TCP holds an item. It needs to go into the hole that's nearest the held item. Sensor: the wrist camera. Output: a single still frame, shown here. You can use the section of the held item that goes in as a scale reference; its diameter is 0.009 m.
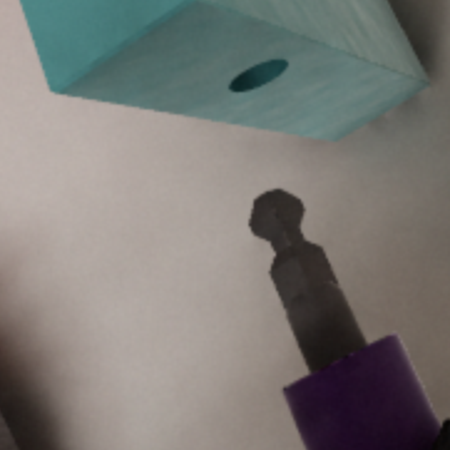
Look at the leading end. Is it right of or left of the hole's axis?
left

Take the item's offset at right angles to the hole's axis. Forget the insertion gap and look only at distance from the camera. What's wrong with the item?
Too close to the camera.

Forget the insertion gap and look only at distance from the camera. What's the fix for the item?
Move it away from the camera.

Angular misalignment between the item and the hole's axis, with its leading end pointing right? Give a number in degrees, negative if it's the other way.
0

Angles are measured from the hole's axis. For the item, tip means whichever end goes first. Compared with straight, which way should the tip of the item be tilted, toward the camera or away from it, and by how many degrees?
Away from the camera, 3°
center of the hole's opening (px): (258, 75)
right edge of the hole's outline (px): (288, 62)
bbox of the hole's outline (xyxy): [229, 59, 288, 92]
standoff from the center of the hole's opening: 20 mm
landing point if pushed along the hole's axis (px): (216, 75)
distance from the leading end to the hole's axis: 10 mm
